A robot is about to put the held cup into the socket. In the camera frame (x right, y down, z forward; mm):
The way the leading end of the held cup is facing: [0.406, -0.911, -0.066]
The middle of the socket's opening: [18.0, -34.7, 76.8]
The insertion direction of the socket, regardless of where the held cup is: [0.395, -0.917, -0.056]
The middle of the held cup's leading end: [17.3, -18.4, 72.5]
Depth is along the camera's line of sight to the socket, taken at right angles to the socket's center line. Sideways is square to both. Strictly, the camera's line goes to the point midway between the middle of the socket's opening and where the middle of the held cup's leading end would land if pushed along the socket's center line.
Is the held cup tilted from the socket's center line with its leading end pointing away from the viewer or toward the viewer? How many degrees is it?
1° toward

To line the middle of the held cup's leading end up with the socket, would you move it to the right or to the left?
Left

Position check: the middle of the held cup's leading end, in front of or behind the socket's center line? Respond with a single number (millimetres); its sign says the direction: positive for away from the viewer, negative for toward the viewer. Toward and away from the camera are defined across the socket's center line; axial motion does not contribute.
-4.7

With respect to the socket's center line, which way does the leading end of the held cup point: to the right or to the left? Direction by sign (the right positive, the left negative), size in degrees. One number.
1
